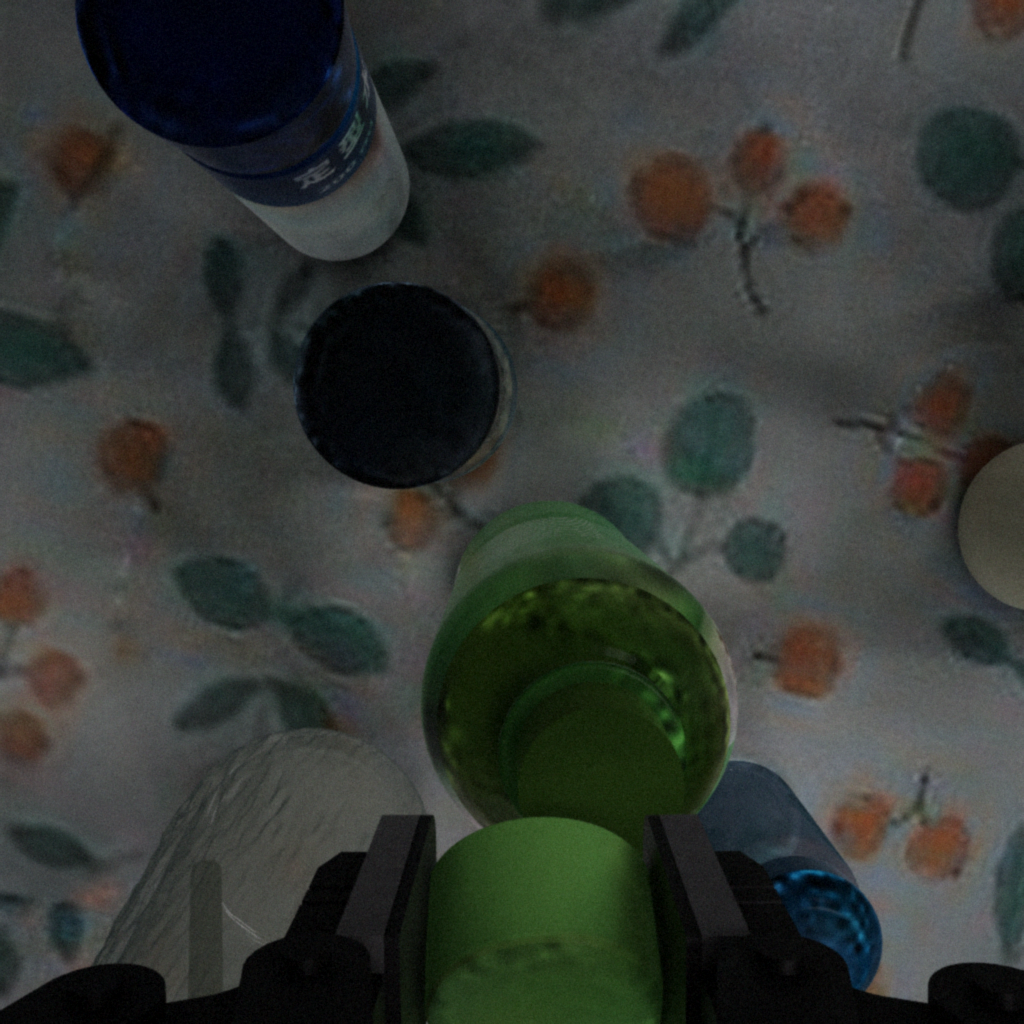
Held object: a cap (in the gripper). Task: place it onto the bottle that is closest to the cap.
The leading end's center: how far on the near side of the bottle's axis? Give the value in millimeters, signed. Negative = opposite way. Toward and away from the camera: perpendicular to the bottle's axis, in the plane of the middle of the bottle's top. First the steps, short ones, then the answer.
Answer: Leading end at (538, 890), bottle at (601, 789)
Gap along the axis ≈ 29.0 mm
Pushed straight on, it lands at (533, 814)
Its miss has a component of 13.8 px to the far side
Scale that way ≈ 6.25 px/mm
Offset = 13.8 / 6.25 = 2.2 mm
Answer: -2.2
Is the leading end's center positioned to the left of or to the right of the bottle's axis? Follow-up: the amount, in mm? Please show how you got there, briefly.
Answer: Leading end at (538, 890), bottle at (601, 789)
Gap along the axis ≈ 29.0 mm
Pushed straight on, it lands at (533, 814)
Its miss has a component of 71.2 px left
Scale that way ≈ 6.41 px/mm
Offset = 71.2 / 6.41 = 11.1 mm
Answer: left, 11.1 mm
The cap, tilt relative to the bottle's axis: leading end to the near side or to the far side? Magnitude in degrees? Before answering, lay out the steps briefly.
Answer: If it were straight, the cap would be seen about 23° from end-on
It's seen about 53° from end-on
Its tail end leans 53 - 23 = 30° to the far side, so its leading end points to the near side
Answer: near side, 30 degrees
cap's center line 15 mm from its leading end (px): (544, 995)
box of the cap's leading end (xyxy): [426, 815, 649, 958]
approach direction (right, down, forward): [-0.01, -0.08, 1.00]
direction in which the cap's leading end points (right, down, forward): [-0.03, -0.56, 0.83]
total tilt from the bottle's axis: 30 degrees
